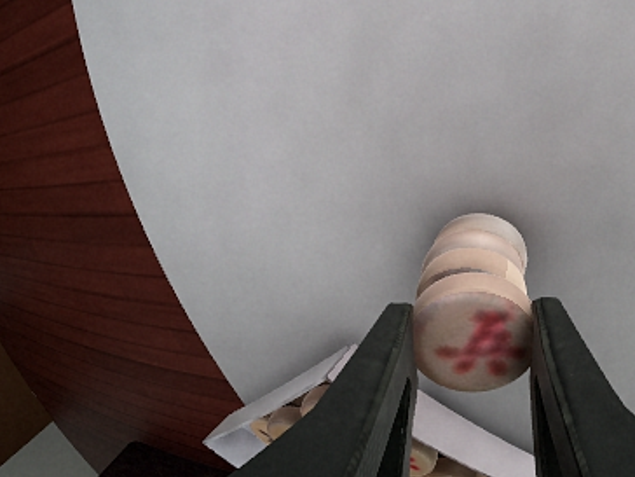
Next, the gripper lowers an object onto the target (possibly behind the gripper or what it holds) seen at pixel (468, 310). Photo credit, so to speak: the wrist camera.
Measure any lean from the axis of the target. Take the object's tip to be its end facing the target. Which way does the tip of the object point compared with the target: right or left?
Left

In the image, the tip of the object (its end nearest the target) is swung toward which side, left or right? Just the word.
left

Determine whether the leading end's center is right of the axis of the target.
Yes

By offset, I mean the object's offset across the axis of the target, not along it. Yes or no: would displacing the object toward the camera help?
No

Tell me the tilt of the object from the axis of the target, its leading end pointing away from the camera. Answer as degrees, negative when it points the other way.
12.0
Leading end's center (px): (473, 322)
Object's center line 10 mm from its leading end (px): (472, 346)

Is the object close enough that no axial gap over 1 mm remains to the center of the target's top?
No
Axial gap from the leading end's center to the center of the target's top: 10.6 mm
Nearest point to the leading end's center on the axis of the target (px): (462, 339)
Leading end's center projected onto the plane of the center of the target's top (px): (479, 293)
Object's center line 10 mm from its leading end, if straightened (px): (467, 353)
